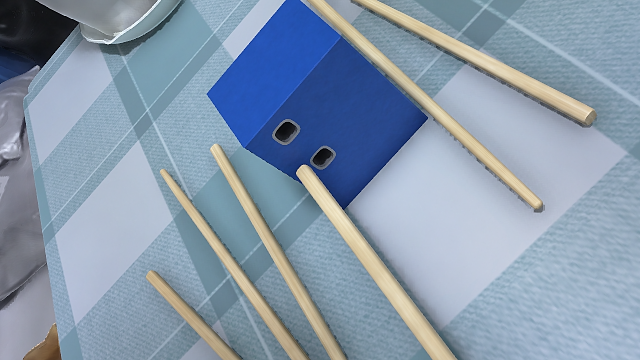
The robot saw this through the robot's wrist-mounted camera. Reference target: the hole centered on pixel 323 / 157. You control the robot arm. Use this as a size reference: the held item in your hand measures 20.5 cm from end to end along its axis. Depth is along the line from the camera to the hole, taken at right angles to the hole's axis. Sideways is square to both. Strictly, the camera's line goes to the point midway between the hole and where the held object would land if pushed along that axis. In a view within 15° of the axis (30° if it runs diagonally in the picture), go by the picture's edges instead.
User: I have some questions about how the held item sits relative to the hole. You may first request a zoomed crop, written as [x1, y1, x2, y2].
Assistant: [240, 120, 350, 230]
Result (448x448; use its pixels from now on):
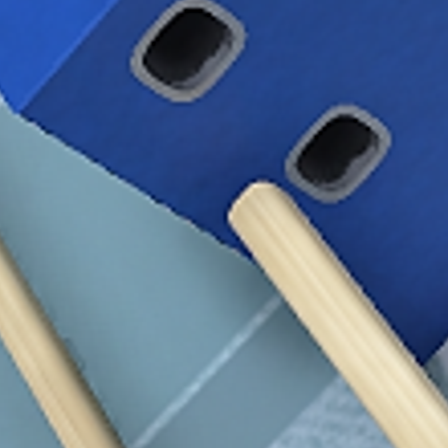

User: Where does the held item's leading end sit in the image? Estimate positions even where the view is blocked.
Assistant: (256, 205)

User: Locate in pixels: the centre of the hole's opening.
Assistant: (338, 153)

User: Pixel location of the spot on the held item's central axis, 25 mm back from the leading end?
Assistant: (386, 379)

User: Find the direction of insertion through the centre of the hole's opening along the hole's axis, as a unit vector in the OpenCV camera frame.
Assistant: [-0.44, -0.55, 0.71]

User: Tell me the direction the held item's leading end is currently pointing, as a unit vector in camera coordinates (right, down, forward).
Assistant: [-0.44, -0.57, 0.70]

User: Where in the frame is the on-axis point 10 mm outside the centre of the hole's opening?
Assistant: (389, 215)

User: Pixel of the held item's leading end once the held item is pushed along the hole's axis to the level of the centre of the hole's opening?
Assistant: (243, 188)

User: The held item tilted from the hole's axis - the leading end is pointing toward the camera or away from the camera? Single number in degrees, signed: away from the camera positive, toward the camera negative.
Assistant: -1
